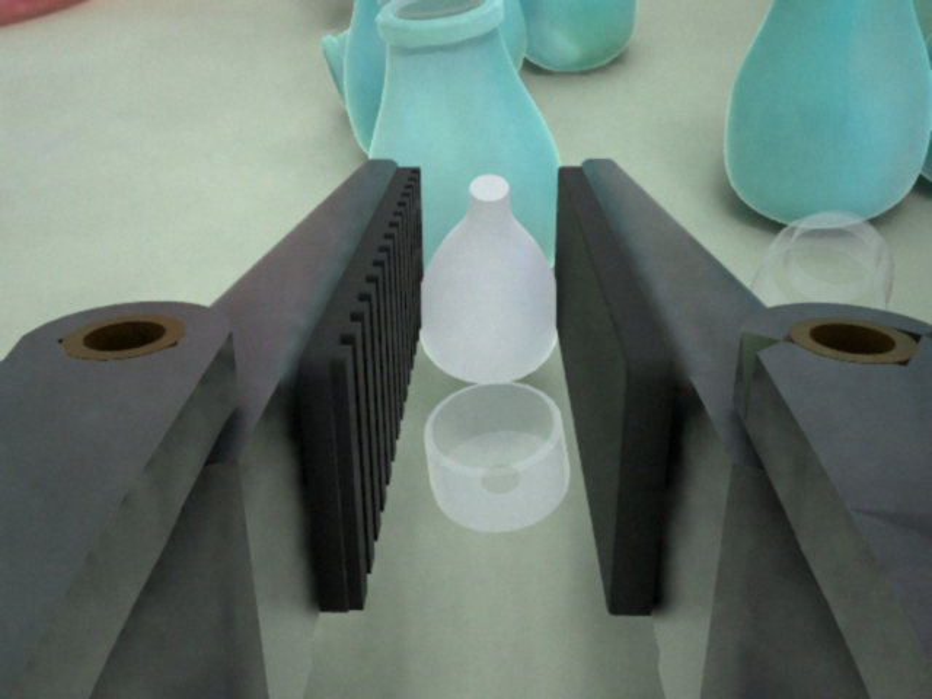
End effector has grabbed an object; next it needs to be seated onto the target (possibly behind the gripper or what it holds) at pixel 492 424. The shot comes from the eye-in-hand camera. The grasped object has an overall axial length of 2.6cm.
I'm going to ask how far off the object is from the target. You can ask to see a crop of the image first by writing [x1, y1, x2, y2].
[110, 50, 680, 620]
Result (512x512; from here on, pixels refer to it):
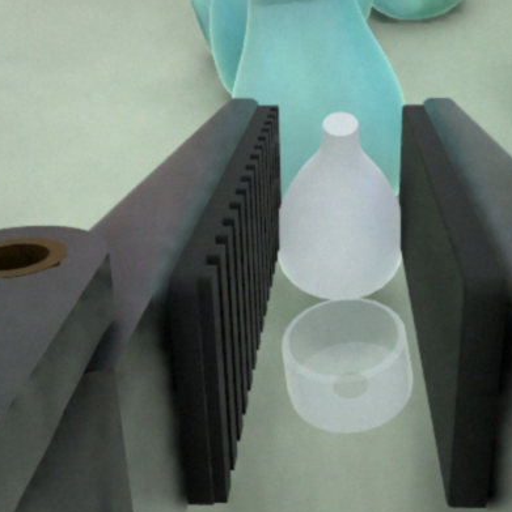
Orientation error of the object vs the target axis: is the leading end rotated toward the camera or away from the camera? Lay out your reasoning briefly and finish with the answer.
If it were straight, the object would be seen about 54° from end-on
It's seen about 39° from end-on
Its tail end leans 54 - 39 = 15° toward the camera, so its leading end points away from the camera
=> Away
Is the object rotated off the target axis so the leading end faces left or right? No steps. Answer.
Left
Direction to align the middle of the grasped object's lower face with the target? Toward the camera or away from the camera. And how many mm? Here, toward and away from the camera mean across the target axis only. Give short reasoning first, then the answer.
Leading end at [339, 250], target at [343, 335]
Gap along the axis ≈ 9.0 mm
Pushed straight on, it lands at [345, 294]
Its miss has a component of 40.8 px away from the camera
Scale that way ≈ 4.13 px/mm
Offset = 40.8 / 4.13 = 9.9 mm
=> Toward, 9.9 mm
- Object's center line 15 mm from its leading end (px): [340, 183]
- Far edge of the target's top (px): [337, 296]
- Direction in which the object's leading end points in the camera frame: [0.01, 0.61, 0.79]
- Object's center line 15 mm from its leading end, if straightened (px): [327, 167]
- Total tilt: 16°
